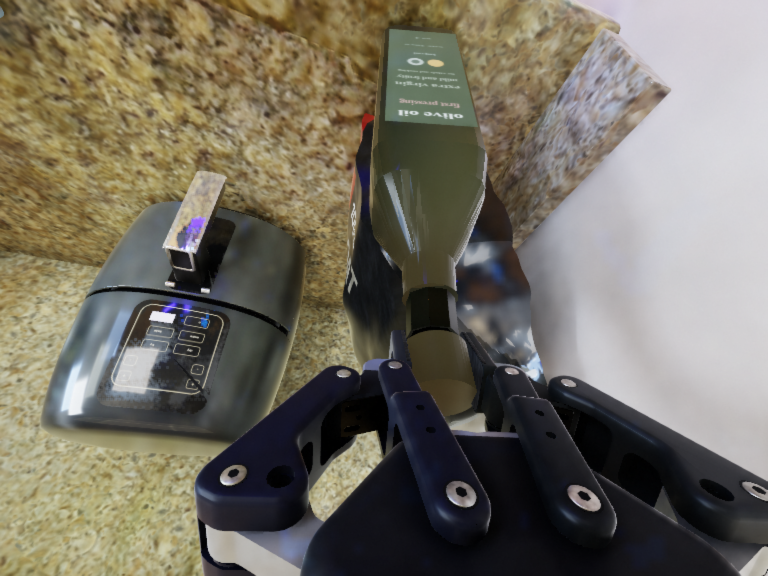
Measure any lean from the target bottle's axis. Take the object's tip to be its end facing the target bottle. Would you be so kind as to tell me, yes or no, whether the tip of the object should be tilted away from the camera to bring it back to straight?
No
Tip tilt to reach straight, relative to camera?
13° toward the camera.
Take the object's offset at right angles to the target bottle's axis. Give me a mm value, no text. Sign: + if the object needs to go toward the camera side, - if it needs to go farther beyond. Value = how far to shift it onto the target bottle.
-4.0
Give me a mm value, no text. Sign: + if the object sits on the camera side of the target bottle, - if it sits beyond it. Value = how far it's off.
4.0
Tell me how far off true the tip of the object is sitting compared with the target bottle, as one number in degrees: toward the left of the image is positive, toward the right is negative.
3°
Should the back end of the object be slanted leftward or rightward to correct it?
It should be slanted leftward.
